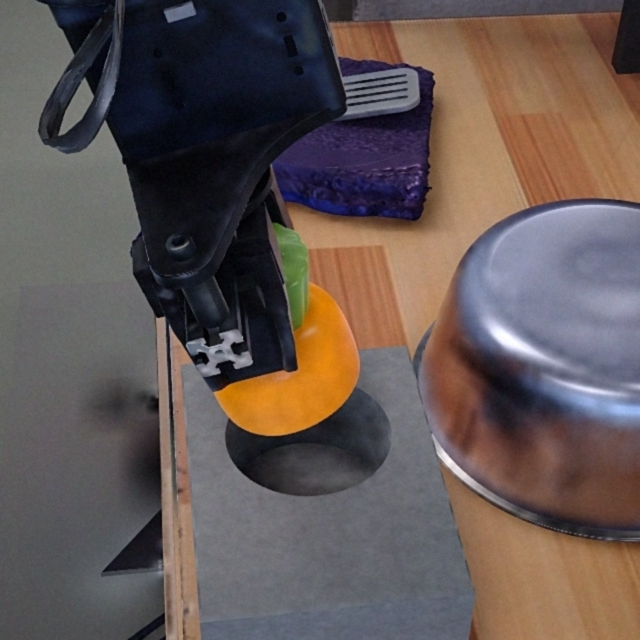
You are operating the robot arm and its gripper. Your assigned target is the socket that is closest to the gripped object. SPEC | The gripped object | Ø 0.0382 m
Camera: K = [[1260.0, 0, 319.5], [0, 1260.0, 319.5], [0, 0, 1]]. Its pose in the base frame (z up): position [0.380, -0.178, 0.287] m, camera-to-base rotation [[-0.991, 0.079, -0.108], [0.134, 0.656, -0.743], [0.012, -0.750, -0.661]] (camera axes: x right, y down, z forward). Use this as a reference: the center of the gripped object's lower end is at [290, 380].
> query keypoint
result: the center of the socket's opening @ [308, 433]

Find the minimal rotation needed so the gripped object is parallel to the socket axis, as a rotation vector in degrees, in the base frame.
[3, -16, 0]
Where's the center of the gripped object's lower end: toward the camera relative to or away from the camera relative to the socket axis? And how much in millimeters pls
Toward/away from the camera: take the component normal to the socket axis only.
away, 5.4 mm
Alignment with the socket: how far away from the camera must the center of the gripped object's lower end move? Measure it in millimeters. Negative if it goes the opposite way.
-5.4
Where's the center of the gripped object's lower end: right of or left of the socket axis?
left
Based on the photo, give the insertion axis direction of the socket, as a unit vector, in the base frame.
[0.00, 0.00, -1.00]
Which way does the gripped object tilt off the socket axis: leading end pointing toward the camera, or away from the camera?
away
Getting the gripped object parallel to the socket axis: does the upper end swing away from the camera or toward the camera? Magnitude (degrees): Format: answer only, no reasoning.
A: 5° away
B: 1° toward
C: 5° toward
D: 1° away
A
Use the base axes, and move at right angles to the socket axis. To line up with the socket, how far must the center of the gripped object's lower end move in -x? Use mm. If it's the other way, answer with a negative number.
+4.0
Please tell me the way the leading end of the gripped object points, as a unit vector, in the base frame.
[-0.28, -0.05, -0.96]
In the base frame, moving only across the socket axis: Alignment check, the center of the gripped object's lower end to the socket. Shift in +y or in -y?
+y
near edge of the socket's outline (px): [308, 497]
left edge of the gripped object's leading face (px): [221, 392]
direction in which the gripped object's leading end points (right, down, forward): [0.26, 0.67, 0.70]
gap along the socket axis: 14.3 mm
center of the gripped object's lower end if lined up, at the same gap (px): [308, 394]
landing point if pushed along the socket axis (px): [290, 418]
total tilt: 16°
